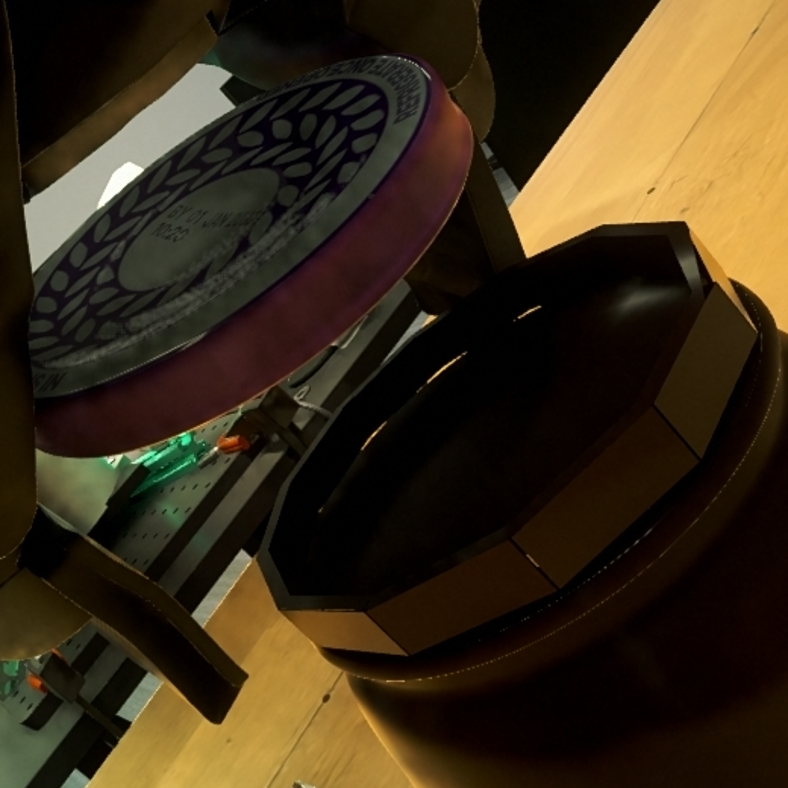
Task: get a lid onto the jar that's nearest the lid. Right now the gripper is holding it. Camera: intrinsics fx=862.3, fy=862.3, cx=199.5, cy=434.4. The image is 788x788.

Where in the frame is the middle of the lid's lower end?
(222, 265)
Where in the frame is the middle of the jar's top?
(448, 405)
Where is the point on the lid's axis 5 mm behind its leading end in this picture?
(201, 234)
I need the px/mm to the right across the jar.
8.9
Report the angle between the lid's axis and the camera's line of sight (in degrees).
68°
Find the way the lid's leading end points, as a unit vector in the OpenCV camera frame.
[0.55, 0.67, 0.49]
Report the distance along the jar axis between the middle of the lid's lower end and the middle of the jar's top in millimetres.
28.0 mm
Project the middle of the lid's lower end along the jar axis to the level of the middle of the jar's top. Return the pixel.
(365, 413)
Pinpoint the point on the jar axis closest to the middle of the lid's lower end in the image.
(283, 227)
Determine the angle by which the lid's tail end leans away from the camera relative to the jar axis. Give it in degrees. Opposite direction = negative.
-16
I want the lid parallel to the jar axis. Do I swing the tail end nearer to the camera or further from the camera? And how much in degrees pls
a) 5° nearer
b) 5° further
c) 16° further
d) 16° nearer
c
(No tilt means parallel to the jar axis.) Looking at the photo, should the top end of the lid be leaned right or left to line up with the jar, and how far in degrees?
Left, 9°
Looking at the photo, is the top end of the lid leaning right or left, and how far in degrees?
Right, 9°
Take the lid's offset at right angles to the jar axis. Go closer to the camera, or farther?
Closer.
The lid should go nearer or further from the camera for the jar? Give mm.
Nearer, 17.2 mm.
